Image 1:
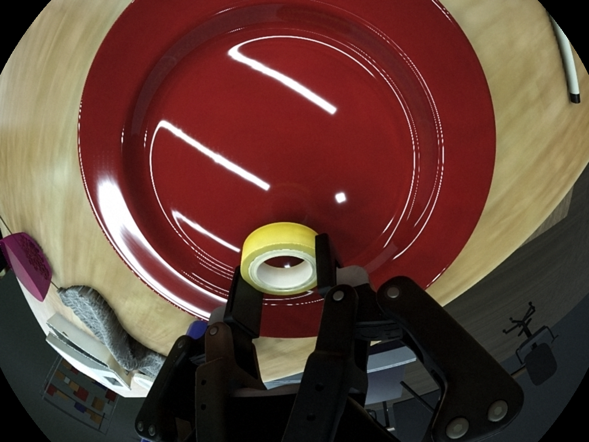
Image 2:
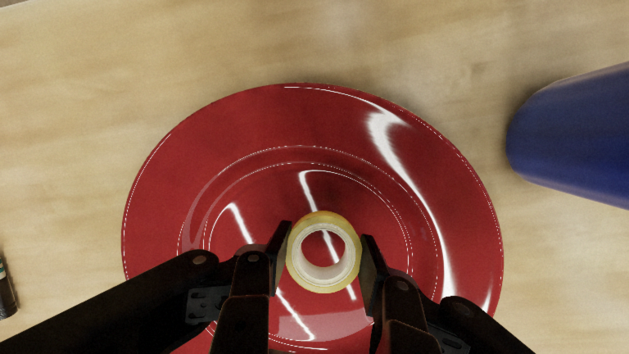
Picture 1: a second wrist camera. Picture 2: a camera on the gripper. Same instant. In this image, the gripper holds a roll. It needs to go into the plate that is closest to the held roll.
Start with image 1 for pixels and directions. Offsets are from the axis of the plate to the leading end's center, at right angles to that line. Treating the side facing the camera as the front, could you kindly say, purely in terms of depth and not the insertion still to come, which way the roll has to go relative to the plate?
Toward the front
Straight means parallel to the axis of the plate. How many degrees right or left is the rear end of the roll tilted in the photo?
7° right.
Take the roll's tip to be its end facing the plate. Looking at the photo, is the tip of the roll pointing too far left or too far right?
It's pointing too far left.
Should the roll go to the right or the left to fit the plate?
It should go to the left.
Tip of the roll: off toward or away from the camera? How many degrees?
Toward, 9°
